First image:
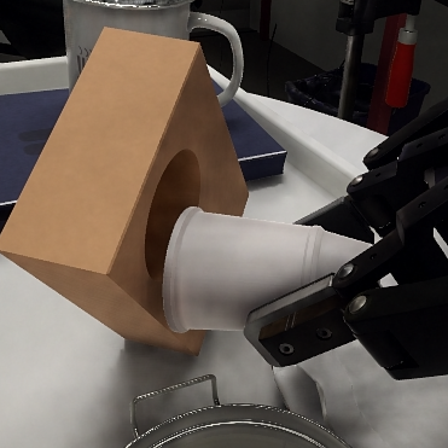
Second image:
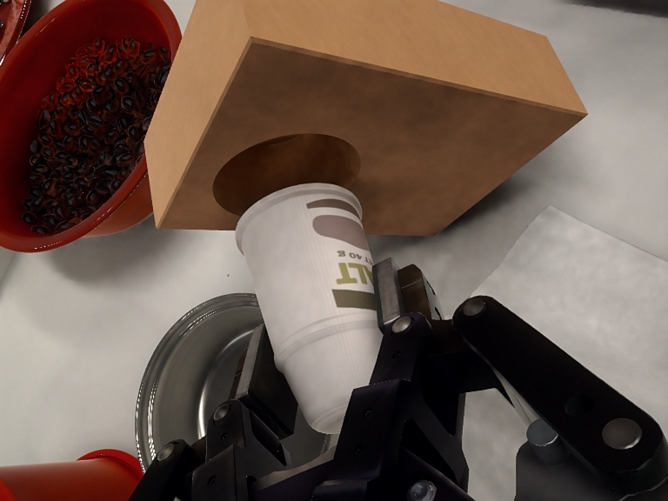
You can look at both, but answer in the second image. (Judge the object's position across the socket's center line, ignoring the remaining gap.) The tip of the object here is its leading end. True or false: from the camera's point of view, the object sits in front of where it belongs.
False
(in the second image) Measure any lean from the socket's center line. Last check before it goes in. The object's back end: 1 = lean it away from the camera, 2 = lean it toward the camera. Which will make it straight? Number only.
1
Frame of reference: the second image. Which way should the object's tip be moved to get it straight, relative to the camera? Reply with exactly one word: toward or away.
toward
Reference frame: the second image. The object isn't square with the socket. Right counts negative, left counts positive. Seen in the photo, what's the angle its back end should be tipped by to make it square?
2°
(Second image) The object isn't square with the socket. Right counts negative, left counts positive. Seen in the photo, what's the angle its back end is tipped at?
-2°
